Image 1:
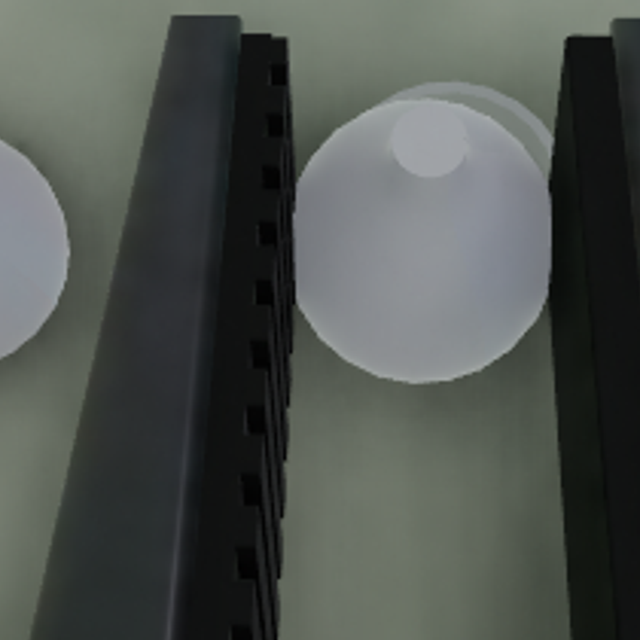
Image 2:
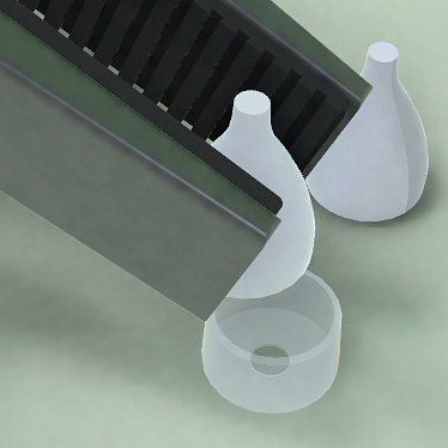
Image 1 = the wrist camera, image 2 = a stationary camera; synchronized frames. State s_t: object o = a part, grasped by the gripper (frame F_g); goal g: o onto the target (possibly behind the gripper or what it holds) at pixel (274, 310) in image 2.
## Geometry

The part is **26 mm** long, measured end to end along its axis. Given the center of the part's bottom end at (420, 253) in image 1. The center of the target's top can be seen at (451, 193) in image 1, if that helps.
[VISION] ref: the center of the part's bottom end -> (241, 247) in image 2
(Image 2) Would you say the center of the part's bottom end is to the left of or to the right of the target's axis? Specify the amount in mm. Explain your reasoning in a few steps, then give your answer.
Bottom at (241, 247), target at (274, 310)
Gap along the axis ≈ 6.9 mm
Pushed straight on, it lands at (239, 280)
Its miss has a component of 36.9 px left
Scale that way ≈ 7.04 px/mm
Offset = 36.9 / 7.04 = 5.2 mm
Answer: 5.2 mm left
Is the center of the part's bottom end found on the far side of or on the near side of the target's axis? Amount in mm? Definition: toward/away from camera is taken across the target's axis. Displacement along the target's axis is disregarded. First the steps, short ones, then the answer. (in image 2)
Image 2: bottom at (241, 247), target at (274, 310)
Image 1: bottom at (420, 253), target at (451, 193)
Let g be the gap along the axis, d the offset away from image 2's camera, and s the offset to the right in image 2
s ≈ -5.2 mm
In image 2 it looks 8.4 mm out along the axis: 0.65 g + 0.76 d + 0.01 s = 8.4
In image 1 it looks -4.9 mm out along the axis: 0.3 g - 0.53 d + 0.79 s = -4.9
Solving: g = 6.8 mm, d = 5.3 mm
Answer: 5.3 mm to the far side
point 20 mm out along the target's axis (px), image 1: (468, 107)
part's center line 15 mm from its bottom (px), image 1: (426, 194)
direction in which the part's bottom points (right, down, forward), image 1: [-0.02, 0.32, 0.95]
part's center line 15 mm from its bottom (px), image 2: (247, 167)
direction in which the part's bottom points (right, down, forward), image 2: [-0.08, 0.60, 0.79]
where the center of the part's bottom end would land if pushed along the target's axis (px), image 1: (416, 276)
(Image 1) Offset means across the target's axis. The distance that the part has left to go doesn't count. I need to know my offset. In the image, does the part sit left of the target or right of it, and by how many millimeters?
Left of it, 1.6 mm
